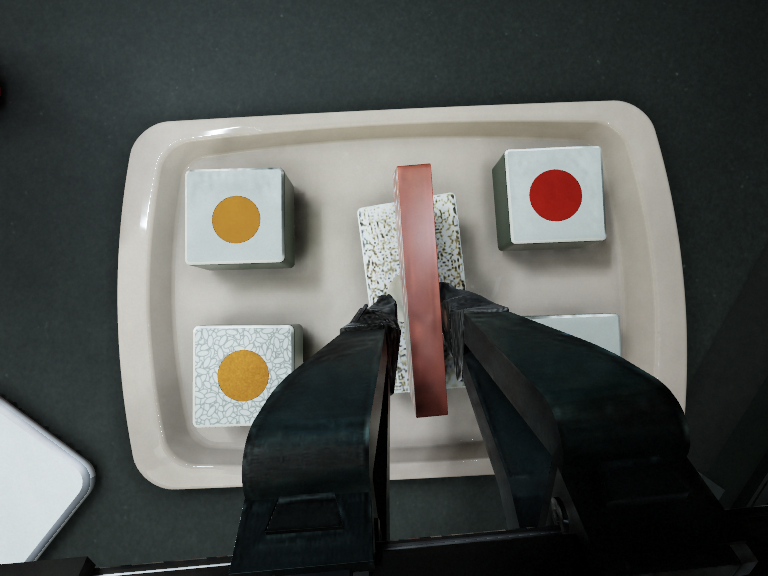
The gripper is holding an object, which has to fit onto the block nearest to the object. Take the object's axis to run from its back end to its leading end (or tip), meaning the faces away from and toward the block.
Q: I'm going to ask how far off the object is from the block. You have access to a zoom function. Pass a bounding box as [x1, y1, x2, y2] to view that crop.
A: [270, 130, 630, 490]
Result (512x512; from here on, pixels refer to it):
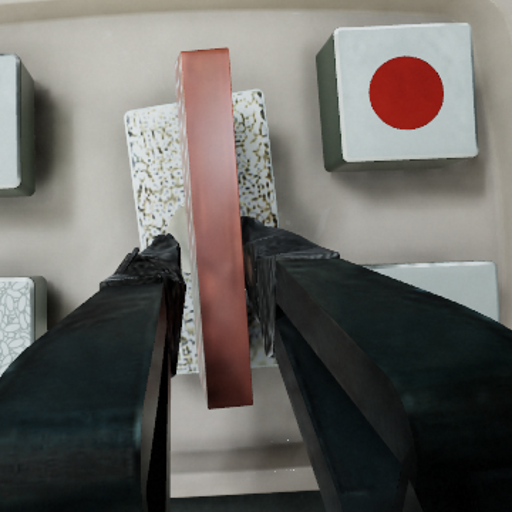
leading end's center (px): (206, 221)
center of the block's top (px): (208, 231)
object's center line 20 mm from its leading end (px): (215, 233)
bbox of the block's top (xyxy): [122, 88, 296, 378]
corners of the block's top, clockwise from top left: (122, 102), (265, 88), (296, 362), (150, 378)
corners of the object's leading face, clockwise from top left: (173, 64), (214, 61), (236, 368), (198, 372)
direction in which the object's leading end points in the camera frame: [-0.03, -0.13, 0.99]
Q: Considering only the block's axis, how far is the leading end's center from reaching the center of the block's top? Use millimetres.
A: Unclear from nearly end-on: probably 3 to 20 mm. A look from the side would settle it.
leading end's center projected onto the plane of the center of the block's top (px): (202, 224)
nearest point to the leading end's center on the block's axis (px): (212, 229)
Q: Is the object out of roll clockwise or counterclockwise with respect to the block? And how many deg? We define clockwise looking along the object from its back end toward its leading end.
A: clockwise, 1°
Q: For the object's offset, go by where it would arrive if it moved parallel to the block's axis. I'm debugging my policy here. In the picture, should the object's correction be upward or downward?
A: Downward
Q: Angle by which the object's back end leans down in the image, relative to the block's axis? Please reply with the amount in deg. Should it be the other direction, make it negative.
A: 11
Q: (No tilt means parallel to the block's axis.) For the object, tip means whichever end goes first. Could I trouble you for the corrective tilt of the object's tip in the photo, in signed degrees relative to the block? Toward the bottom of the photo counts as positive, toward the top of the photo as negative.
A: +11°
